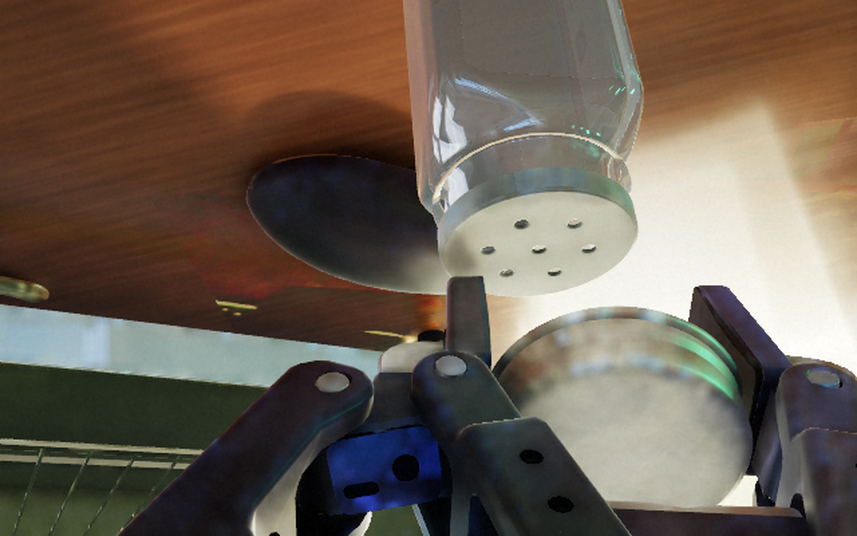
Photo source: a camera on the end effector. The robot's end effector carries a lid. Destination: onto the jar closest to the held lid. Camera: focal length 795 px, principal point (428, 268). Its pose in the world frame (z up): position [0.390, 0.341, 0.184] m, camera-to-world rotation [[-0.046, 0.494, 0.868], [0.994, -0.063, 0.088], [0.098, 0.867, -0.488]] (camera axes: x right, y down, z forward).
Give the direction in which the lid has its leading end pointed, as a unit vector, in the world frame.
[0.40, 0.13, -0.91]
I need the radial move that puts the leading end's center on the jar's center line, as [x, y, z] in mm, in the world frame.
[4.7, -6.4, 0.0]
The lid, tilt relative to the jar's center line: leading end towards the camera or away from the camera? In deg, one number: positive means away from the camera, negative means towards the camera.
24.7
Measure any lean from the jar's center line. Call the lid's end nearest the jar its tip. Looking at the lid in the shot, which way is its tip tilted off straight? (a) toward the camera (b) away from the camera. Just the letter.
b
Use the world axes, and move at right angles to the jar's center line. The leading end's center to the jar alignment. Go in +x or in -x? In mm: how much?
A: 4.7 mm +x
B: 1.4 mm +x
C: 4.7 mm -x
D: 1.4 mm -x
A
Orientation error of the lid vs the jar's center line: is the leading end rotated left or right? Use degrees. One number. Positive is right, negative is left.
0.8
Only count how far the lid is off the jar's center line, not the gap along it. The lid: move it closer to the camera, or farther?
Farther
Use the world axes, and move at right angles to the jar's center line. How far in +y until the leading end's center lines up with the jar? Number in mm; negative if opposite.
-6.4
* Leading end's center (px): (611, 407)
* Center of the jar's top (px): (538, 251)
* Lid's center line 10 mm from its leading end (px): (620, 451)
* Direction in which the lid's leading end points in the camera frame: [0.02, -0.60, 0.80]
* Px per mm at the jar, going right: 5.0
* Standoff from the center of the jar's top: 35.5 mm
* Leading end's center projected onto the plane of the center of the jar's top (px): (573, 237)
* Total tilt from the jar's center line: 24.7°
